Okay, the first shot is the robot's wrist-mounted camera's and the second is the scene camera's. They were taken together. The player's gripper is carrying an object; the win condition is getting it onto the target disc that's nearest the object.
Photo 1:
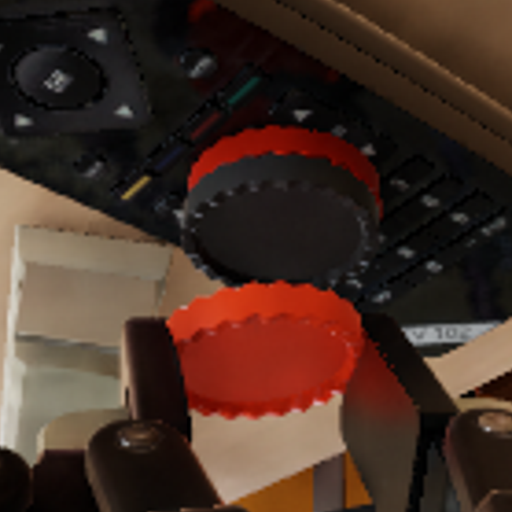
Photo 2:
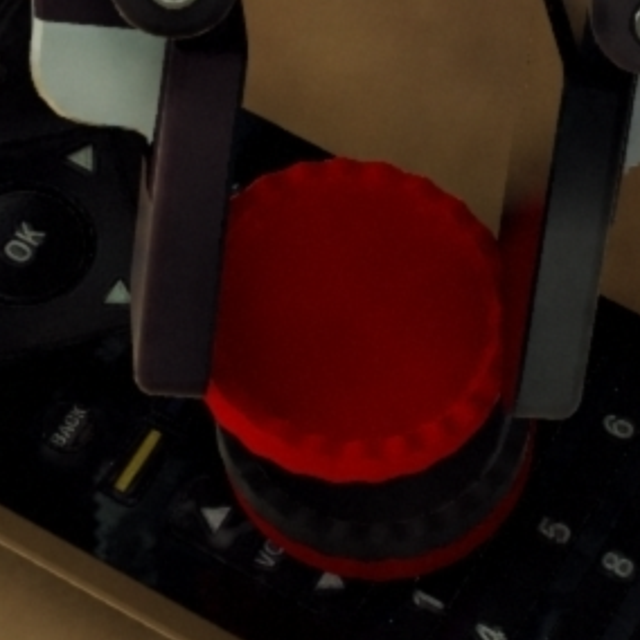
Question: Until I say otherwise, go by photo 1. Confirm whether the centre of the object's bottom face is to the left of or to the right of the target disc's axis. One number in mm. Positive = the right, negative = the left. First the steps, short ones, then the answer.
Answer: Leading end at (258, 337), target disc at (280, 244)
Gap along the axis ≈ 17.5 mm
Pushed straight on, it lands at (260, 246)
Its miss has a component of 19.5 px to the left
Scale that way ≈ 6.04 px/mm
Offset = 19.5 / 6.04 = 3.2 mm
Answer: -3.2
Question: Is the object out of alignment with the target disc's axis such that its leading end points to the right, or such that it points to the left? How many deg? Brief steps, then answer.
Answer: Leading end at (258, 337)
10 mm back along its center line: (264, 394)
If it were straight, that would be at (256, 394)
The difference has a component of 8.3 px to the right
At about 6.57 px/mm, that's 8.3 / 6.57 = 1.3 mm
Its tail end leans asin(1.3 / 10) = 7° that way, so its leading end points to the left
Answer: 7 deg left
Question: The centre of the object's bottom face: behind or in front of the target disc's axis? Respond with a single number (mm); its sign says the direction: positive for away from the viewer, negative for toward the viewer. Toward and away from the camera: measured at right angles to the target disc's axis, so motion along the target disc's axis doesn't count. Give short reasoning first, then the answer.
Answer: Photo 1: leading end at (258, 337), target disc at (280, 244)
Photo 2: leading end at (345, 333), target disc at (373, 394)
Let g be the gap along the axis, d the offset away from photo 1's camera, and s the offset to the right in photo 1
s ≈ -3.2 mm
In photo 1 it looks 14.6 mm out along the axis: 0.82 g + 0.58 d + 0.01 s = 14.6
In photo 2 it looks 5.9 mm out along the axis: 0.4 g - 0.9 d + 0.16 s = 5.9
Solving: g = 17.4 mm, d = 0.6 mm
Answer: 0.6
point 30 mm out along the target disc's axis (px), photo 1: (277, 408)
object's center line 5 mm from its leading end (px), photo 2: (352, 311)
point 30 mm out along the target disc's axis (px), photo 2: (379, 269)
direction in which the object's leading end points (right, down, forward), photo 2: [-0.10, 0.38, 0.92]
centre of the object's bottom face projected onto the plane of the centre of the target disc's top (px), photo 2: (343, 403)
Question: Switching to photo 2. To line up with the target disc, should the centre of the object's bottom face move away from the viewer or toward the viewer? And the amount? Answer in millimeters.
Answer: 1.1 mm away
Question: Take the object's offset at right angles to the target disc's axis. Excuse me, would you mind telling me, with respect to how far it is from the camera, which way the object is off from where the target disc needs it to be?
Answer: Too near the camera
